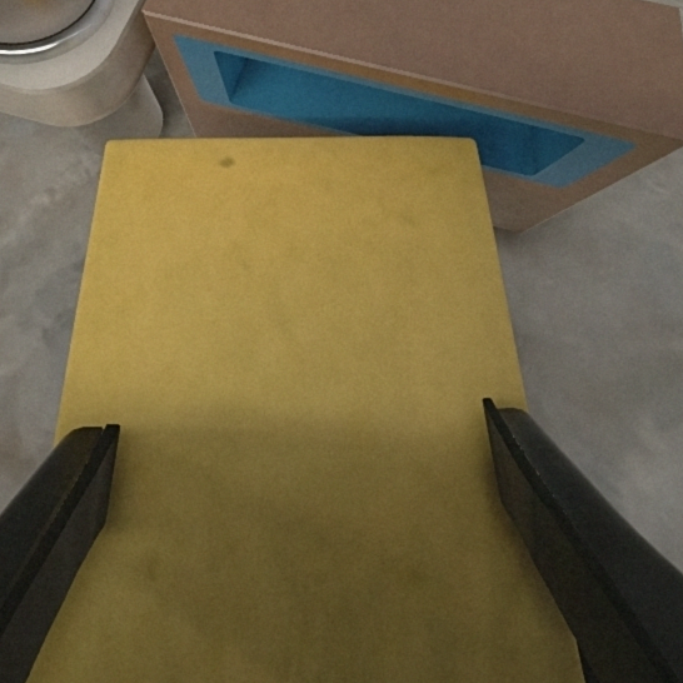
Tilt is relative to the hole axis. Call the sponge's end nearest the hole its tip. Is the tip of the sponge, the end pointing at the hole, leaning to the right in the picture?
No
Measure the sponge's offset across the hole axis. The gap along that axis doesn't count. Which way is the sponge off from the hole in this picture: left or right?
left
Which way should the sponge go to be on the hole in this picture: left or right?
right
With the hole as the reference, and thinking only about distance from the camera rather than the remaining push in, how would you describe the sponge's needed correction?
Closer to the camera
